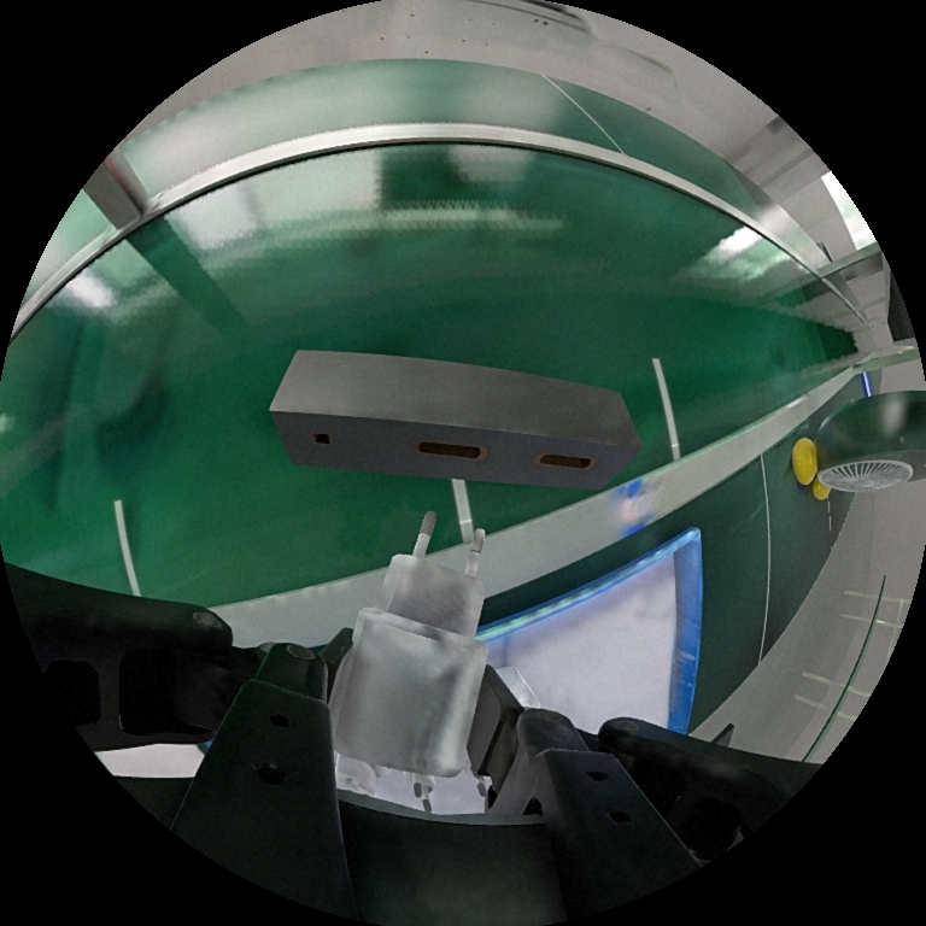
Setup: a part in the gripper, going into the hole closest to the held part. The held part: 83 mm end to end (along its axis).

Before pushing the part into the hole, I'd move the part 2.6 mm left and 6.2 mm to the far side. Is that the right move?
No. Tilt the part's back end 15° right and 2° to the far side, pivoting on its leading end. Then make that move, and guide it straight in.
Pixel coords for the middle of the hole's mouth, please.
(449, 449)
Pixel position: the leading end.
(457, 520)
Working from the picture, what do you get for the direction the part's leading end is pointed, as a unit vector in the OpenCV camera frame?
[0.24, -0.79, 0.56]
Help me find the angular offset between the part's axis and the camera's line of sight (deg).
66°
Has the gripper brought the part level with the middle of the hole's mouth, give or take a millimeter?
no
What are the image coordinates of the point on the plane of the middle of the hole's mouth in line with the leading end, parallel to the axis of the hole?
(456, 441)
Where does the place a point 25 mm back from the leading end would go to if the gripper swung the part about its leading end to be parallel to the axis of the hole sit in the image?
(458, 591)
